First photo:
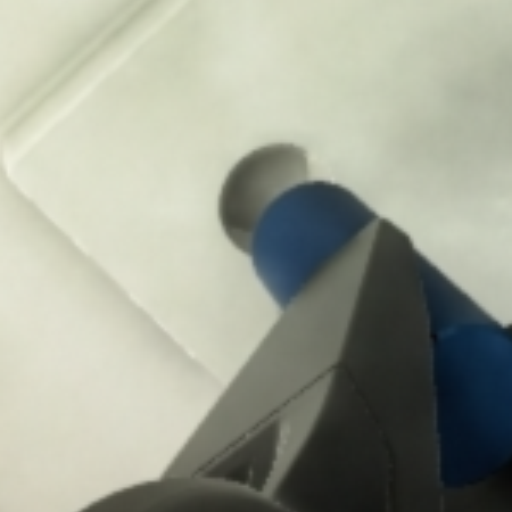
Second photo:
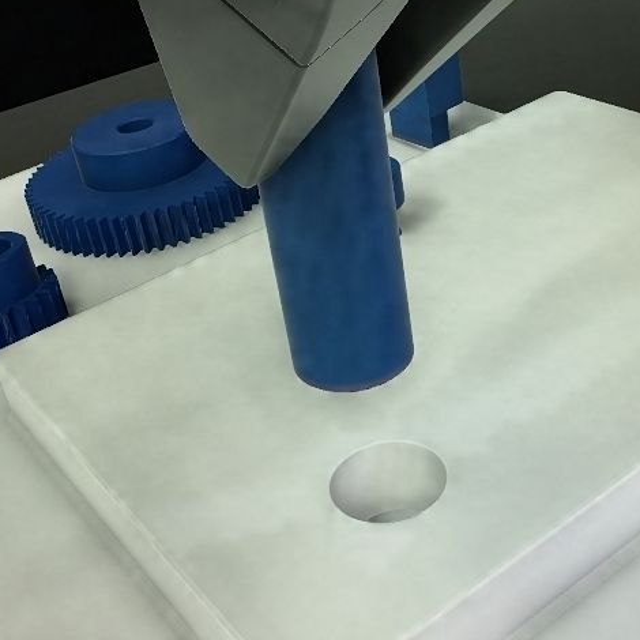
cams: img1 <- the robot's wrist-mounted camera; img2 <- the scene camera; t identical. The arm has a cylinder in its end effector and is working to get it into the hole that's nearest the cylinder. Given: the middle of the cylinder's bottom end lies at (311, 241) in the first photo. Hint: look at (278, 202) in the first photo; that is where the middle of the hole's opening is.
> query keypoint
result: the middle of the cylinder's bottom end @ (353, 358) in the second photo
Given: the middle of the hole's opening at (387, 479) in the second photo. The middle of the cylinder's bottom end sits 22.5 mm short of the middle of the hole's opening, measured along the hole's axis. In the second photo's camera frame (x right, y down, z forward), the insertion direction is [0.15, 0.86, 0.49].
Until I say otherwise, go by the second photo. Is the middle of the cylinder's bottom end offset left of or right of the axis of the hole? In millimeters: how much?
left, 1.6 mm

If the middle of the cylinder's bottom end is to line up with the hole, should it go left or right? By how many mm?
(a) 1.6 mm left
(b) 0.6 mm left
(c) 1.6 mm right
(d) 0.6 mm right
c

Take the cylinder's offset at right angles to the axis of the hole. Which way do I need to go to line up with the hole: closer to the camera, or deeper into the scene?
Deeper into the scene.

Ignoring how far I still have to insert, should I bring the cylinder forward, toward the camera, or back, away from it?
I should bring it back.

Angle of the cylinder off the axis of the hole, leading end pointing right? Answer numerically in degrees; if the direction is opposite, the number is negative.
-1

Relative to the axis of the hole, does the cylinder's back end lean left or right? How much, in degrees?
right, 1°
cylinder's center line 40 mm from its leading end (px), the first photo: (428, 369)
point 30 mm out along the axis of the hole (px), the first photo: (338, 270)
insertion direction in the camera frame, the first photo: [-0.31, -0.12, 0.94]
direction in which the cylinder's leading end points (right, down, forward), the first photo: [-0.33, -0.13, 0.93]
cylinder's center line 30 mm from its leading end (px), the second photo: (320, 150)
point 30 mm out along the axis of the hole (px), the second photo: (356, 304)
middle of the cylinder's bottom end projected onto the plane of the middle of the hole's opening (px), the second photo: (377, 486)
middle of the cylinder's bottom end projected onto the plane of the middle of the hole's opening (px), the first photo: (268, 193)

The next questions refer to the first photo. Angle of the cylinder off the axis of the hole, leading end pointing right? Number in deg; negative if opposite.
-1
